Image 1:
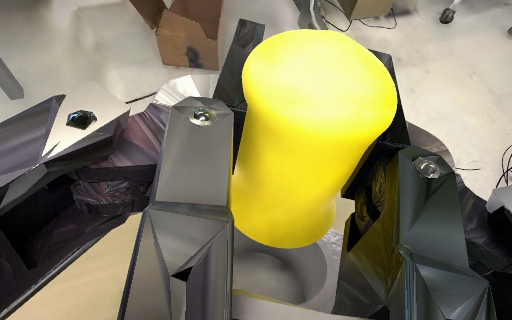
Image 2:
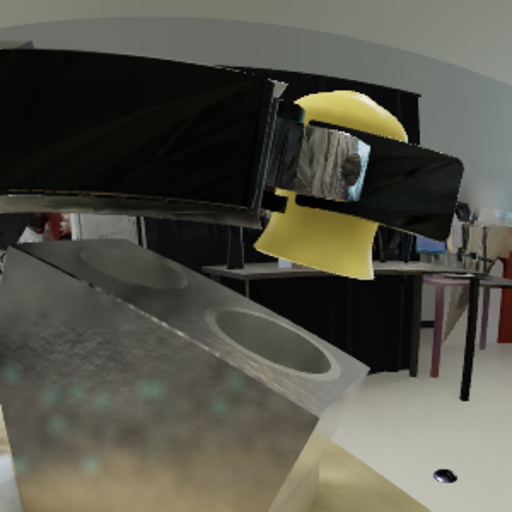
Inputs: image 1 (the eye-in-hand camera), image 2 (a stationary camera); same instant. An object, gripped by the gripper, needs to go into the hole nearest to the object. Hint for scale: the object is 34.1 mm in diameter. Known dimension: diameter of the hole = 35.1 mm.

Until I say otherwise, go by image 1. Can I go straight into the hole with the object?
No. Swing the object's tail end 10° to the far side, pivoting on its leading end. Move the object 6.5 mm right. Then guide it straight in.
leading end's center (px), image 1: [278, 196]
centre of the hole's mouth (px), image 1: [276, 255]
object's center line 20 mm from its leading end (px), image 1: [296, 148]
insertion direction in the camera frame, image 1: [-0.24, 0.78, 0.58]
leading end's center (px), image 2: [313, 262]
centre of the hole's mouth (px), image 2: [274, 339]
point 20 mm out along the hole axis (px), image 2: [303, 276]
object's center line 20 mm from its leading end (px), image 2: [330, 193]
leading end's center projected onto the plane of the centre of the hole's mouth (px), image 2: [279, 335]
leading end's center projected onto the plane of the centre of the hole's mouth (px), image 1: [258, 247]
